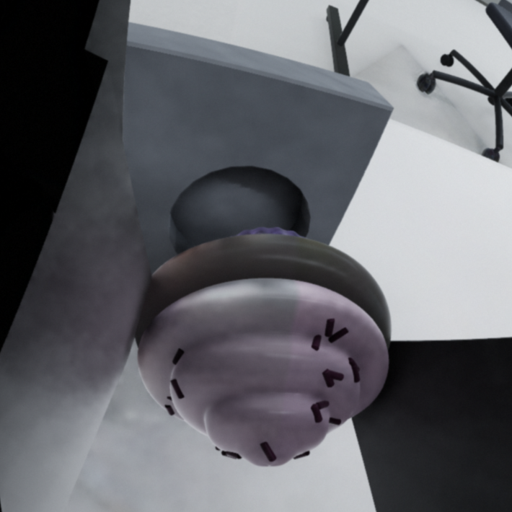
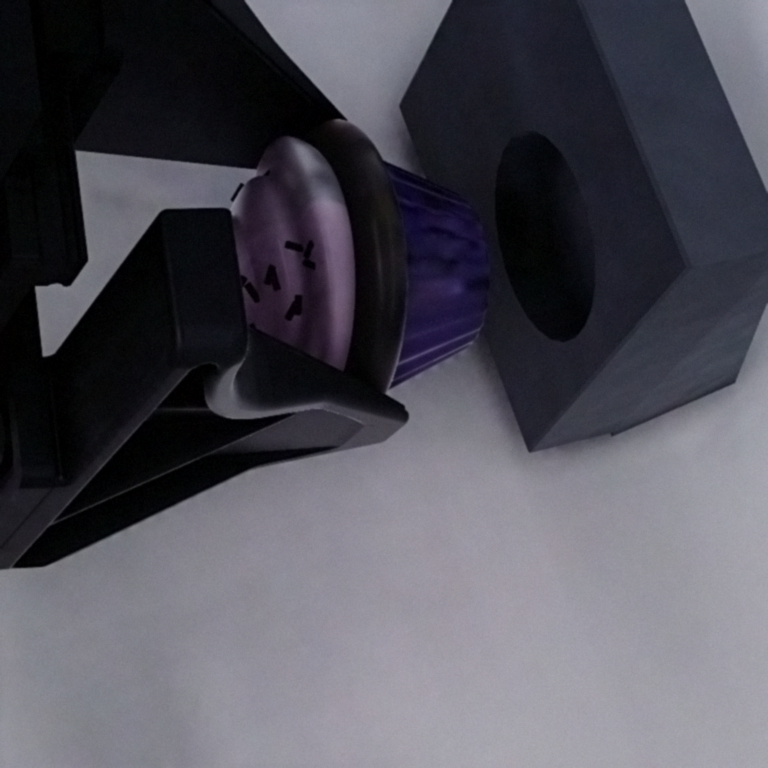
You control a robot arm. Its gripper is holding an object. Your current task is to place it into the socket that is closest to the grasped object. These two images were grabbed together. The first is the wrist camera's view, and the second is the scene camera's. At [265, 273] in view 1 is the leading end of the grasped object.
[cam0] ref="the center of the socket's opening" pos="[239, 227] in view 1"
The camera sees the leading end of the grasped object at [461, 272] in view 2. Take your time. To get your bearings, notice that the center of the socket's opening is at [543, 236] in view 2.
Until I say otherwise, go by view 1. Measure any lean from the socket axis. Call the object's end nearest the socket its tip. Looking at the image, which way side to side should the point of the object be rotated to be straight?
Left

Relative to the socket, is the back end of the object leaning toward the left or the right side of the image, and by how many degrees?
Toward the left side, 6 degrees

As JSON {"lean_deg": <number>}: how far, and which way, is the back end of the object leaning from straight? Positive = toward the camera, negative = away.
{"lean_deg": 7}

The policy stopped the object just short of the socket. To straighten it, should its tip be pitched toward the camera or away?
Its tip should be pitched toward the camera.
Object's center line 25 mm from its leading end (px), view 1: [267, 346]
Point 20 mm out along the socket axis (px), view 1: [247, 277]
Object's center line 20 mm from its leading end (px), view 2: [361, 275]
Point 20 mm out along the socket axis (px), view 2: [449, 256]
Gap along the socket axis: 19.6 mm
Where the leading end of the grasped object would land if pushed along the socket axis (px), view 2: [554, 252]
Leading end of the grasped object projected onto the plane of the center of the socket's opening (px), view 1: [256, 225]

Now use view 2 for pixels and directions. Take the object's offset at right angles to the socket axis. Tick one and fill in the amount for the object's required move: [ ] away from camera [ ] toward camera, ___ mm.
Away from camera, 3.4 mm

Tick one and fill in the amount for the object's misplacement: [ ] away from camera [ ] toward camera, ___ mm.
Toward camera, 3.4 mm
